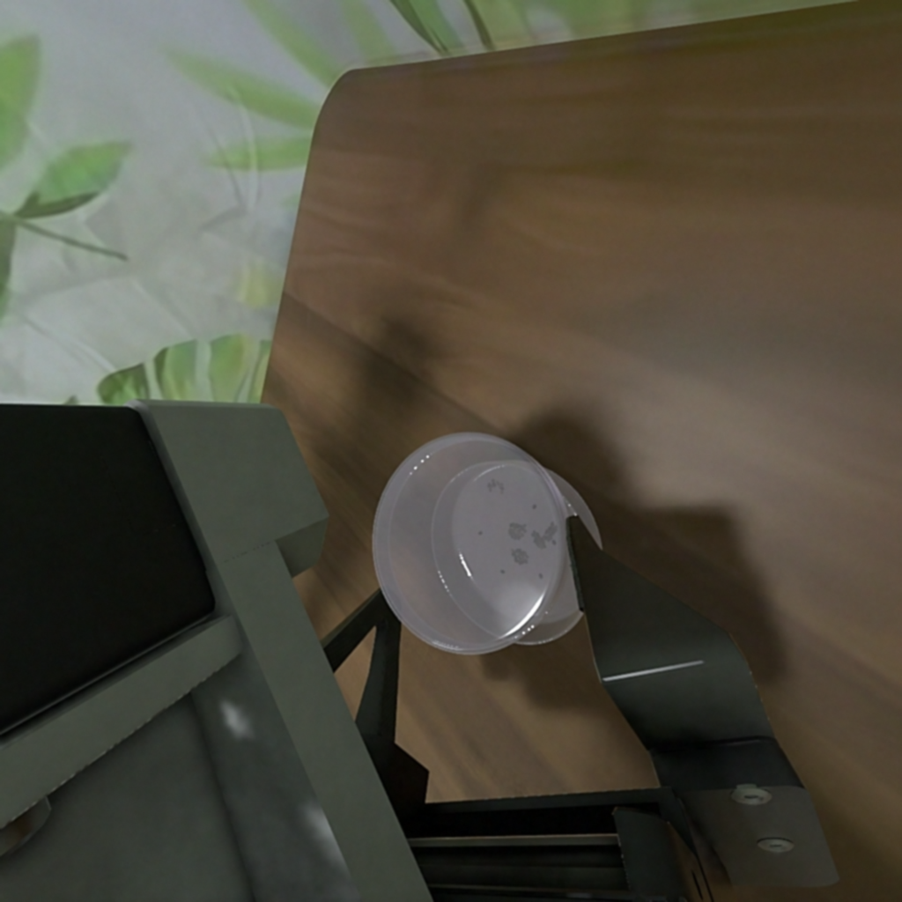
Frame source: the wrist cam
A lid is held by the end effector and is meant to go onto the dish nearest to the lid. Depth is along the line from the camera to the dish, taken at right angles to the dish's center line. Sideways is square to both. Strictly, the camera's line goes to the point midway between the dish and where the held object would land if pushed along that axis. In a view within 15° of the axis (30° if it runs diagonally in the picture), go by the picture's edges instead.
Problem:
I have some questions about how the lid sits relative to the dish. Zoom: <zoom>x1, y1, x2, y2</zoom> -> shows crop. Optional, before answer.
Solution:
<zoom>280, 340, 650, 710</zoom>
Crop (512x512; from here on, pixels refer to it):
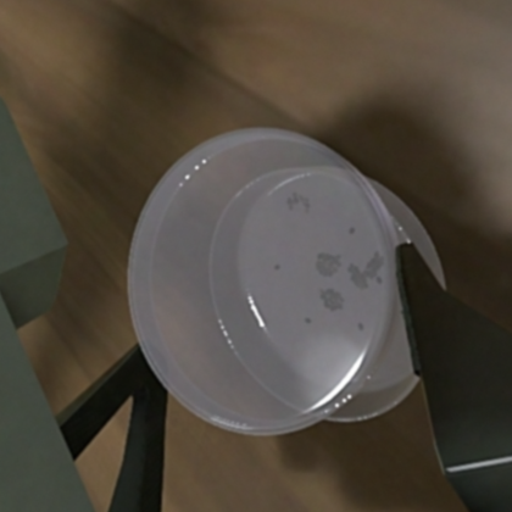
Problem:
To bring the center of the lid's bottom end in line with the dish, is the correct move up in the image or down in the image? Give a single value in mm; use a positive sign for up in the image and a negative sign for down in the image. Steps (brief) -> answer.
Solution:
Leading end at [258, 268], dish at [302, 292]
Gap along the axis ≈ 17.3 mm
Pushed straight on, it lands at [286, 257]
Its miss has a component of 38.3 px up in the image
Scale that way ≈ 2.91 px/mm
Offset = 38.3 / 2.91 = 13.2 mm
So: -13.2
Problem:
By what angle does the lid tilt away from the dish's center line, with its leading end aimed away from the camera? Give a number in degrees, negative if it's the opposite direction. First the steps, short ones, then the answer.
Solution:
Leading end at [258, 268]
10 mm back along its center line: [244, 268]
If it were straight, that would be at [240, 276]
The difference has a component of 6.5 px towards the camera
At about 2.44 px/mm, that's 6.5 / 2.44 = 2.7 mm
Its back end leans asin(2.7 / 10) = 16° that way, so its leading end points away from the camera
So: 16
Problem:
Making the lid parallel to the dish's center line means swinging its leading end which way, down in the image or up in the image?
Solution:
Up
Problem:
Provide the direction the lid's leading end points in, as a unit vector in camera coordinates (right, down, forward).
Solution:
[0.47, 0.23, 0.85]
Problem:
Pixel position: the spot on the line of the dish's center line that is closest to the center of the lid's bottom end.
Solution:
[275, 307]
